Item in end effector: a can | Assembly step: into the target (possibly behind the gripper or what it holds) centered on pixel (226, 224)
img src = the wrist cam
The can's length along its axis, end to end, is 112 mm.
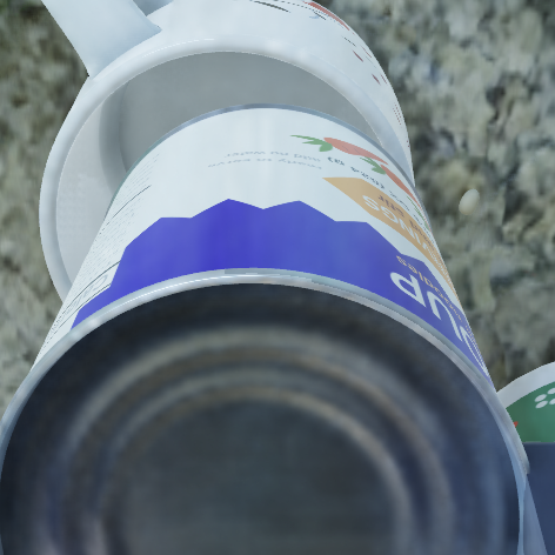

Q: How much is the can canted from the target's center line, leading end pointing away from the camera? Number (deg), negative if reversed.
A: -1
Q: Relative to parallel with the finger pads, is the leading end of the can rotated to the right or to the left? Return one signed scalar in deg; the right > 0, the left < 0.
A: 0
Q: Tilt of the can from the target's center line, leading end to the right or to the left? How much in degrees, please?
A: 0°
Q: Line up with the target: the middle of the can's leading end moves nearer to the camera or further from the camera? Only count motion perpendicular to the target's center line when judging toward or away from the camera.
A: nearer
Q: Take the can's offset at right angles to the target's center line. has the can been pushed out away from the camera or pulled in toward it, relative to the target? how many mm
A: pushed out away from the camera, 5 mm
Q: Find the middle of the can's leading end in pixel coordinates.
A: (265, 267)
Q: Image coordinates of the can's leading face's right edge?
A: (433, 287)
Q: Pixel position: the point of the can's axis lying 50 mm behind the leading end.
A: (262, 356)
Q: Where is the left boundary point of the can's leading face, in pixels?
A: (99, 248)
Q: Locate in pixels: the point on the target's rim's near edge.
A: (245, 50)
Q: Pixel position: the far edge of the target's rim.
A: (208, 387)
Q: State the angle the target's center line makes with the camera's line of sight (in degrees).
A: 16°
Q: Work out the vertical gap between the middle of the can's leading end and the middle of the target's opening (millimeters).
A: 14 mm
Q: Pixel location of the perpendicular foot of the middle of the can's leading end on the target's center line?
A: (223, 242)
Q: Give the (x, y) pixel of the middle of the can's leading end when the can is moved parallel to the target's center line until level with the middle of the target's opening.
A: (266, 249)
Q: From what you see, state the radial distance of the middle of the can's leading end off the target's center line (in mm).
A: 11 mm
